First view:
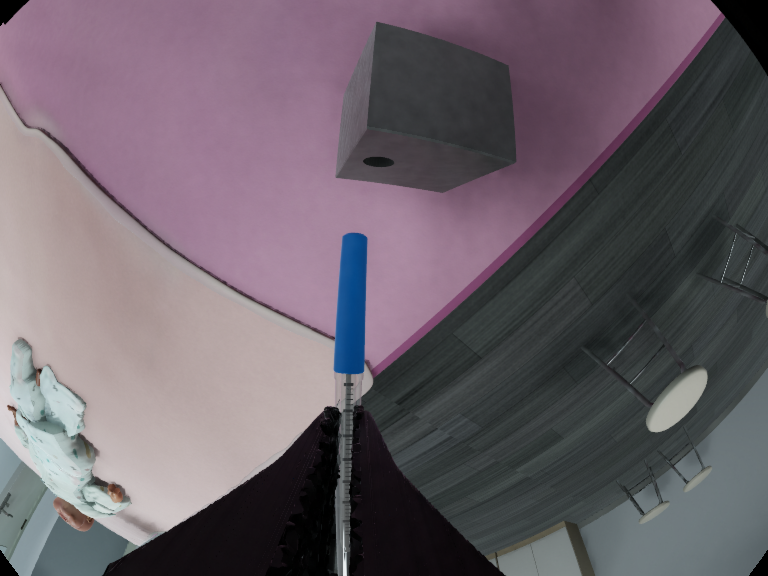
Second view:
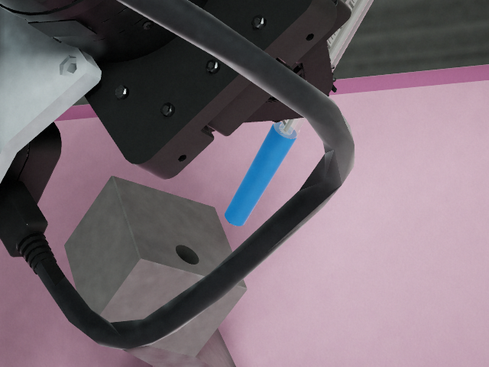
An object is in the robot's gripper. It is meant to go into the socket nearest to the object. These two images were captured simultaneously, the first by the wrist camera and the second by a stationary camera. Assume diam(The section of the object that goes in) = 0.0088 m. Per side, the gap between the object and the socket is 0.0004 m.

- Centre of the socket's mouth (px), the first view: (378, 162)
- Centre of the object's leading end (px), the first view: (355, 235)
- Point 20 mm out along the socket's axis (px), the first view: (374, 224)
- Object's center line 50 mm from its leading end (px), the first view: (347, 400)
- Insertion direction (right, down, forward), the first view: [0.05, -1.00, -0.05]
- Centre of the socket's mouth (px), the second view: (187, 254)
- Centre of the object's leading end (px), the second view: (233, 219)
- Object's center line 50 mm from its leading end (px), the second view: (297, 109)
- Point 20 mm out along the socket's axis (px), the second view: (217, 214)
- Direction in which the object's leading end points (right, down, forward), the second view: [-0.42, 0.73, 0.54]
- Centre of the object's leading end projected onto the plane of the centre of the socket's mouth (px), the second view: (198, 266)
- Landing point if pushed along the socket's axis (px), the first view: (359, 163)
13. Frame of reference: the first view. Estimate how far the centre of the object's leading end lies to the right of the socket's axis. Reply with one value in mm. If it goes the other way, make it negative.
-5.8
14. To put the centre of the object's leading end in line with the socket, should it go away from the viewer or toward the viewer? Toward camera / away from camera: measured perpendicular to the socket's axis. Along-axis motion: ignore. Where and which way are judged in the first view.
Toward
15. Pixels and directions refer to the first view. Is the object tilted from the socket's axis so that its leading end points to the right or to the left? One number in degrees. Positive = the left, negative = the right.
0
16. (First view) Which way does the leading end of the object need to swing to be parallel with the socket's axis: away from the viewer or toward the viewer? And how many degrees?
Toward, 9°
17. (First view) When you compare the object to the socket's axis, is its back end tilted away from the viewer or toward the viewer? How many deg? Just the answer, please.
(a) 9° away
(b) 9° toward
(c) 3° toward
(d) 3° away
b
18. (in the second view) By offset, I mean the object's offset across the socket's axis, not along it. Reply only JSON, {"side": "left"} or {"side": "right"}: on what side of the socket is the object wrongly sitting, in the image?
{"side": "right"}
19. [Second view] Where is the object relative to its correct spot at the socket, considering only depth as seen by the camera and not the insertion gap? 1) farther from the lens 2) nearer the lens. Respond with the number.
2
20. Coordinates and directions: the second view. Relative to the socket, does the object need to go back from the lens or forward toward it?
Back from the lens, 2.2 mm.
